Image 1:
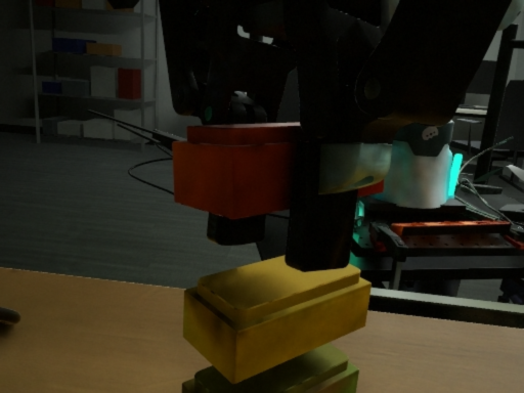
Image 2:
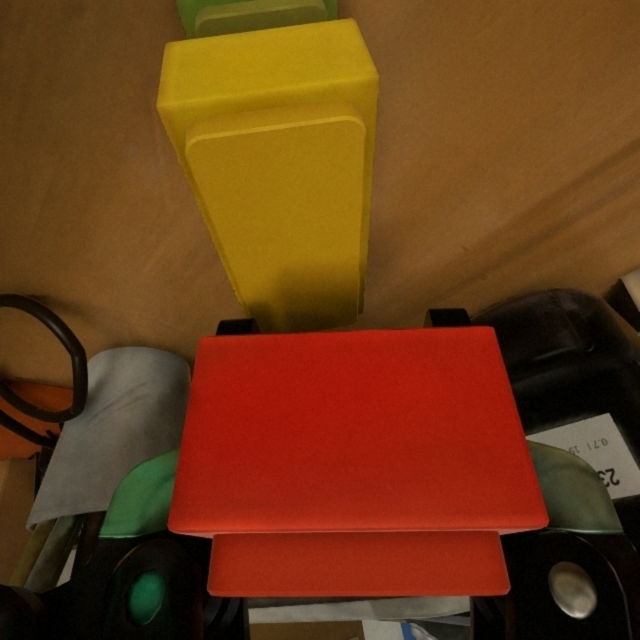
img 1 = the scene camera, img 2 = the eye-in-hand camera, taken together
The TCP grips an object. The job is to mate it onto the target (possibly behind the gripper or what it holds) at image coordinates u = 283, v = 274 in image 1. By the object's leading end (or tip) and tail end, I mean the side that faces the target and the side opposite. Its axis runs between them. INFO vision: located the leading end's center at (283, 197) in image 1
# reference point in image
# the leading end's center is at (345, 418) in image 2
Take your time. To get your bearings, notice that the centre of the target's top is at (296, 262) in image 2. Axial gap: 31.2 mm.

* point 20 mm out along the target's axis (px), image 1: (287, 222)
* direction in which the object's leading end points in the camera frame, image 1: [0.01, 0.98, 0.18]
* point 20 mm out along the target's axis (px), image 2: (307, 348)
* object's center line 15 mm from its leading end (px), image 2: (349, 513)
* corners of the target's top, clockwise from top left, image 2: (175, 138), (369, 112), (358, 325), (258, 340)
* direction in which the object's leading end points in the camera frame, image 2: [-0.01, -0.85, 0.52]
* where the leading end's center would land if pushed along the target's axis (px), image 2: (321, 279)
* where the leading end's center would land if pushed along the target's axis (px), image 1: (276, 283)

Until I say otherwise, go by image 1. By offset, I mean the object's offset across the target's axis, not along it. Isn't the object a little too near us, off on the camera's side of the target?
Yes

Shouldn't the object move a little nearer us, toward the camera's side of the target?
No

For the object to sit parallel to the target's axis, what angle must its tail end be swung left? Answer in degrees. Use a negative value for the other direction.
-5

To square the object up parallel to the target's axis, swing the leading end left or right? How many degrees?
5° left

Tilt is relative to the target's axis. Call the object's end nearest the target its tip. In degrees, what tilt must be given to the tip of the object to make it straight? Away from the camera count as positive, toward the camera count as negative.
+6°

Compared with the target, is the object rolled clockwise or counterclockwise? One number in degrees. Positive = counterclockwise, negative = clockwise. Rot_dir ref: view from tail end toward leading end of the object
0

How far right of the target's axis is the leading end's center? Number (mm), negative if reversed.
-1.9
